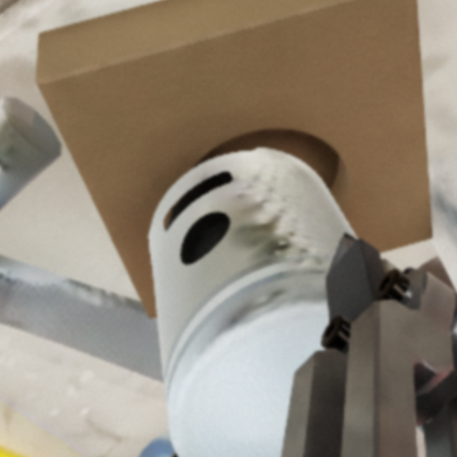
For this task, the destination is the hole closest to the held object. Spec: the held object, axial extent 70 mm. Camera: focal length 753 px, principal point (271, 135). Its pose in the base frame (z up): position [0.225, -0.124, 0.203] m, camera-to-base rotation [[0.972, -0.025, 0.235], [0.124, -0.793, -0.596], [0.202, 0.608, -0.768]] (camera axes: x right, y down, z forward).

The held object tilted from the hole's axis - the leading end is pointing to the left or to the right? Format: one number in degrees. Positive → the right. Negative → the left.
-3

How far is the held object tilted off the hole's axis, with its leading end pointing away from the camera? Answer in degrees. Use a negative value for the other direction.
11

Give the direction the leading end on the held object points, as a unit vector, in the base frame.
[0.01, -0.20, -0.98]

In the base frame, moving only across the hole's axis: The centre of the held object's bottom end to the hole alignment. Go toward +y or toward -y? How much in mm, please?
8 mm -y

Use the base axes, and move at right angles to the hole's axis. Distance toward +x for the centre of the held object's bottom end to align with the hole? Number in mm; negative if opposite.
12

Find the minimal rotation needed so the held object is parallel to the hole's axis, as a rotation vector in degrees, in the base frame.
[12, 0, 0]

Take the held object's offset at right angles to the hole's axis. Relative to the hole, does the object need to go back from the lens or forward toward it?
Back from the lens, 11 mm.

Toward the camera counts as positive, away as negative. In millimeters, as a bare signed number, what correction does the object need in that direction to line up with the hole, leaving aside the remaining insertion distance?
-11
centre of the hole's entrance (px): (266, 199)
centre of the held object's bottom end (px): (244, 232)
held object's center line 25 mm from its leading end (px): (262, 284)
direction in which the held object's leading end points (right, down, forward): [-0.21, -0.44, 0.87]
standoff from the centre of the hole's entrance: 22 mm
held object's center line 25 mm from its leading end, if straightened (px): (260, 298)
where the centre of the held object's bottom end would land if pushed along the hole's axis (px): (232, 183)
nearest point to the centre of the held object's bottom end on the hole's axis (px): (280, 248)
